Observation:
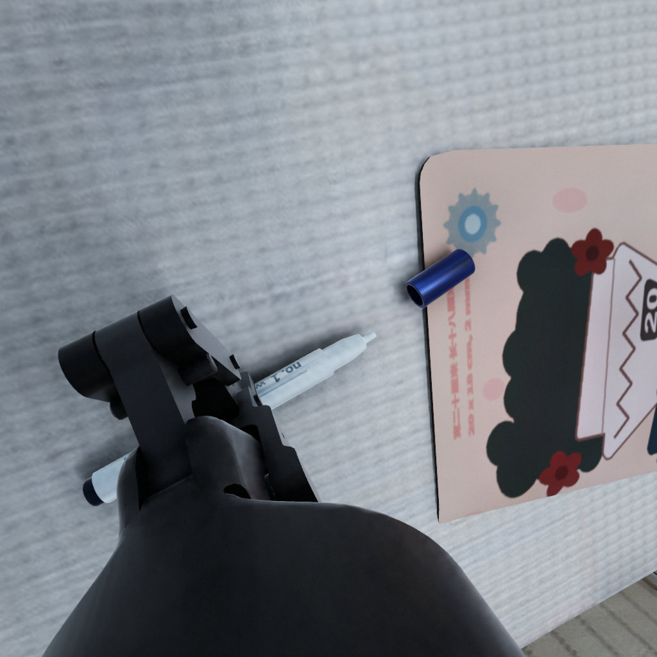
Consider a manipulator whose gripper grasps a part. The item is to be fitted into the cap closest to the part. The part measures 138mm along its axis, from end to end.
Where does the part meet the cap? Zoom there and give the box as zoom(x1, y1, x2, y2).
zoom(300, 270, 440, 410)
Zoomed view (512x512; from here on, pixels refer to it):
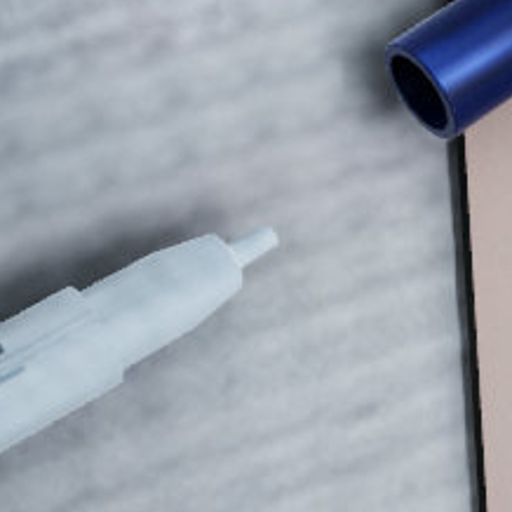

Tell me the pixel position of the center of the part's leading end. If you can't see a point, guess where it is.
(272,234)

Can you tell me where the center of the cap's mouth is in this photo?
(418,92)

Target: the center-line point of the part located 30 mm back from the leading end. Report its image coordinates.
(71,347)

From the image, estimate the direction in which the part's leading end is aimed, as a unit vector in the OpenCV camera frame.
[0.86, -0.47, 0.21]

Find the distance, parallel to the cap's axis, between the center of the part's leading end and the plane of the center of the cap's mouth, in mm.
26.1 mm

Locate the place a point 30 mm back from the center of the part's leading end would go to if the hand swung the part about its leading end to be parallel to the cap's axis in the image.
(79,366)

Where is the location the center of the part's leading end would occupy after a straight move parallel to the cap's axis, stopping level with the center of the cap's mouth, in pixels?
(432,125)

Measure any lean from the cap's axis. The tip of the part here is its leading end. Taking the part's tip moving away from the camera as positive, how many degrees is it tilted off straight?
4°

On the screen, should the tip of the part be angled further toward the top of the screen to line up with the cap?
Yes

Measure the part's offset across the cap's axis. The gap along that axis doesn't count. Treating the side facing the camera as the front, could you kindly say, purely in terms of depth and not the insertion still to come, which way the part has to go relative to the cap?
Toward the front

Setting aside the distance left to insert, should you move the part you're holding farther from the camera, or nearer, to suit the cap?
Nearer

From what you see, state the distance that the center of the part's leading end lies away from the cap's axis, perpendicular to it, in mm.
5.2 mm
